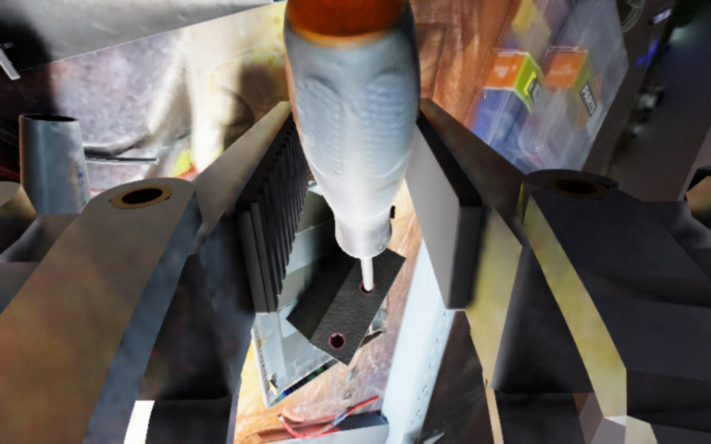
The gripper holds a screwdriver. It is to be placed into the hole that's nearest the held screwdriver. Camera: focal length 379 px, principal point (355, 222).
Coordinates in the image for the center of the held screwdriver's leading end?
(368, 289)

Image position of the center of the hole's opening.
(367, 286)

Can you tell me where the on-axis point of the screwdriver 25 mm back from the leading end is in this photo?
(368, 276)

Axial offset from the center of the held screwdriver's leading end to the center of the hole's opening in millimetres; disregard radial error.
Can't tell exactly from nearly end-on: roughly 0 to 14 mm. A look from the side would help.

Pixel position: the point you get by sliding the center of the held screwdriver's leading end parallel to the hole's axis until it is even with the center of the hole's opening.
(368, 290)

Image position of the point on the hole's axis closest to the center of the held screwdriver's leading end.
(367, 286)

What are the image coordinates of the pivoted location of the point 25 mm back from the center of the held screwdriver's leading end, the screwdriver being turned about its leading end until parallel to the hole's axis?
(371, 282)

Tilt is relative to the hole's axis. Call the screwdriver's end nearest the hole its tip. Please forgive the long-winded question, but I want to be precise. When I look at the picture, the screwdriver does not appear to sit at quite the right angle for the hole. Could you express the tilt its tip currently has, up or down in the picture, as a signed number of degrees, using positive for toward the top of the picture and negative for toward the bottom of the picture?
-8°

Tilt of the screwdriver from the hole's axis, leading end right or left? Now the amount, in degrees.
3° right

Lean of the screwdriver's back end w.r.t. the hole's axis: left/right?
left

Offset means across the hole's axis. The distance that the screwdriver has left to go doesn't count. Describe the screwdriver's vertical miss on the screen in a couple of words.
Too far down

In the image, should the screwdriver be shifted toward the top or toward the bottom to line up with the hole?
Toward the top

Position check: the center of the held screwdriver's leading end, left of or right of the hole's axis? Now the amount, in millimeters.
0.8 mm right
